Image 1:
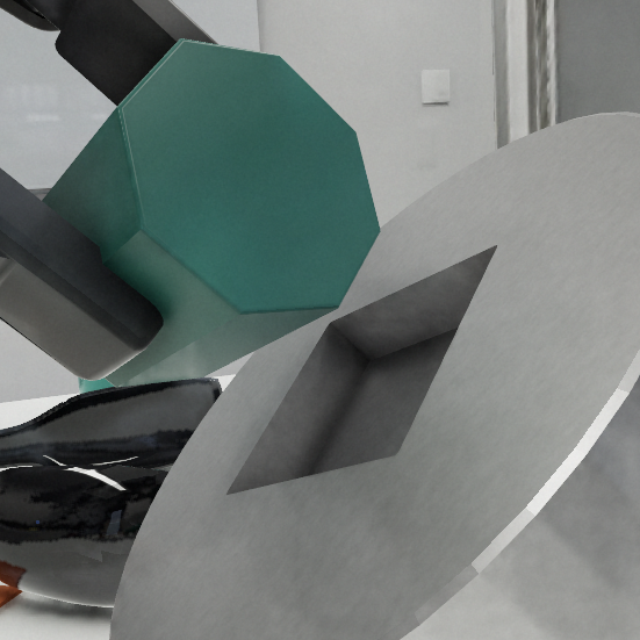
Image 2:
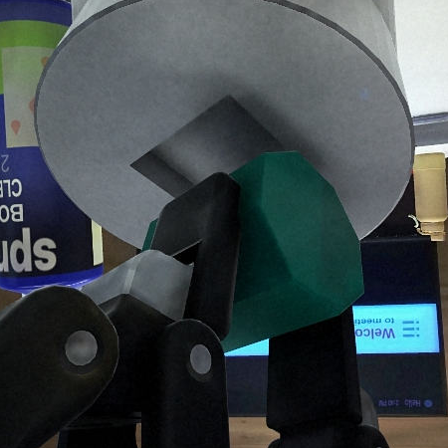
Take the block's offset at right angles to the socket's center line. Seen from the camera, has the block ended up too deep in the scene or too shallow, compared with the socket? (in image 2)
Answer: Too shallow
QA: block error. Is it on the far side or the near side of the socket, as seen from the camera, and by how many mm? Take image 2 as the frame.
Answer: Near side, 2.7 mm
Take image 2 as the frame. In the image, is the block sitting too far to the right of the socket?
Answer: Yes
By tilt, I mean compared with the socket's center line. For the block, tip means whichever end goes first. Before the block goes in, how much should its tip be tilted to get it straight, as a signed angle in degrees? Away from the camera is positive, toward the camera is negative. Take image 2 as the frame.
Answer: -2°
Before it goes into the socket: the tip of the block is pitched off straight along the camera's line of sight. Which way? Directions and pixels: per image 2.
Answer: Away from the lens
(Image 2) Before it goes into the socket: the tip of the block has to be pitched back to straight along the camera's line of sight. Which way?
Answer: Toward the lens
